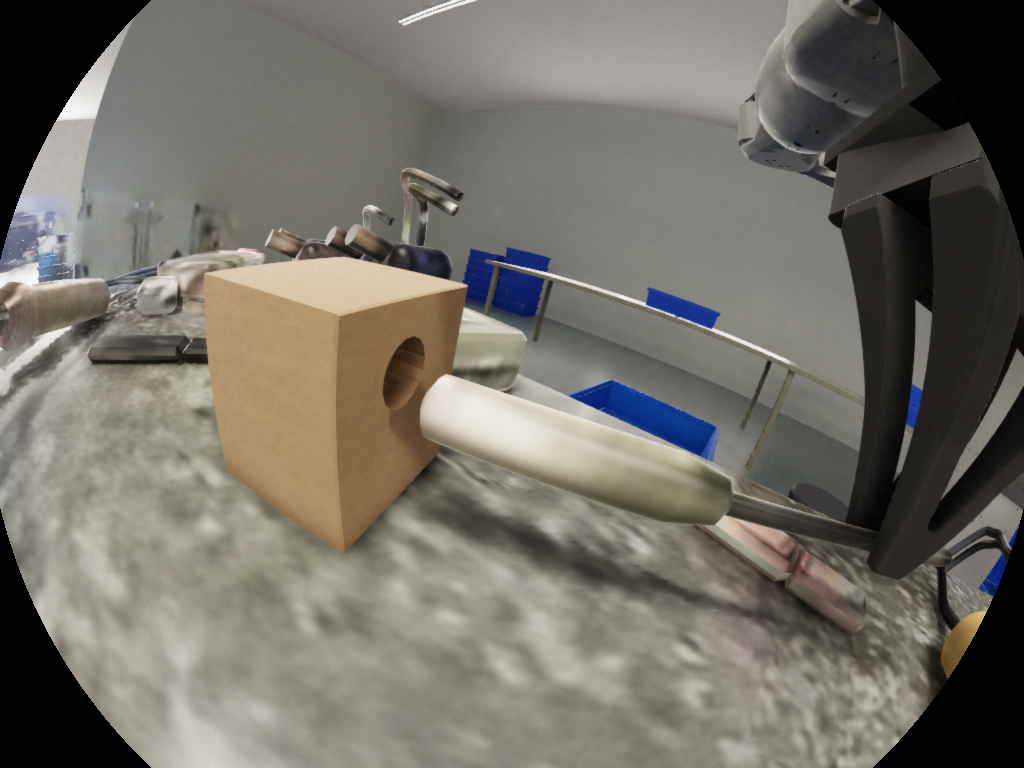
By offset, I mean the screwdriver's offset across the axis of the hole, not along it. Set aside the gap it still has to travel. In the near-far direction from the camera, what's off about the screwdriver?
It's too near the camera.
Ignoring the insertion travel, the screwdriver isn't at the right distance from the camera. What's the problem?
It's too close to the camera.
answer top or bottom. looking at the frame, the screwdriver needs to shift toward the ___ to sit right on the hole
top
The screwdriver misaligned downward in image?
Yes
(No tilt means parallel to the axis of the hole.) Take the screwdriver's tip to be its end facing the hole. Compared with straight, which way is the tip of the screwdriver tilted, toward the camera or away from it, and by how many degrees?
Away from the camera, 3.6°
